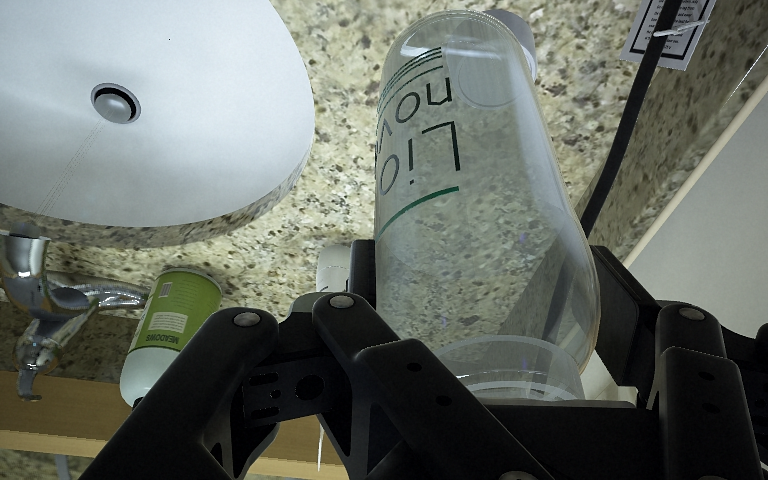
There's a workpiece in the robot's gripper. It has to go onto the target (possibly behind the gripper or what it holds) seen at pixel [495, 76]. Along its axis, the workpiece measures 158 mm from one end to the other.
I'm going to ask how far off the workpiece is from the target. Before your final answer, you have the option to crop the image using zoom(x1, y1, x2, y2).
zoom(170, 0, 610, 440)
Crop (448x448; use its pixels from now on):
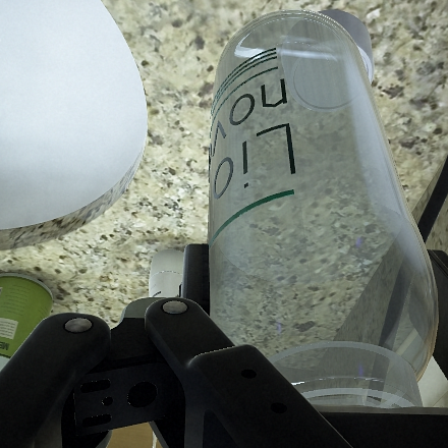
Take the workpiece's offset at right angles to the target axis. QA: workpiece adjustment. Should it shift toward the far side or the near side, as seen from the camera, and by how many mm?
Far side, 7.3 mm
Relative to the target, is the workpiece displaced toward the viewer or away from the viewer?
Toward the viewer
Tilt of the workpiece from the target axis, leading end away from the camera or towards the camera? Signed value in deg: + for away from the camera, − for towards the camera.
-1.4
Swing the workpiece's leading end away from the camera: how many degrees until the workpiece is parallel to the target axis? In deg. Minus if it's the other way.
1.4
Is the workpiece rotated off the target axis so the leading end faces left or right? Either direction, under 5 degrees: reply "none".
none
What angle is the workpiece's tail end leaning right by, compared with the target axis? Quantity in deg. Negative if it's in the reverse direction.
0.6
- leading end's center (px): (287, 75)
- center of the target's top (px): (330, 77)
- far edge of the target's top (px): (335, 112)
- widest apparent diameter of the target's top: 88 px
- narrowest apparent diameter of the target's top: 73 px
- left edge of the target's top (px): (288, 86)
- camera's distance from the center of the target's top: 24.8 cm
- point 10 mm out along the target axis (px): (333, 92)
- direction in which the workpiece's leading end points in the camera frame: [0.00, -0.74, 0.67]
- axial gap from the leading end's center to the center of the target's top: 3.7 mm
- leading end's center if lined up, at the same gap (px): (331, 83)
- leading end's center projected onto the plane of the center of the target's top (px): (287, 70)
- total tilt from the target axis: 1.5 degrees
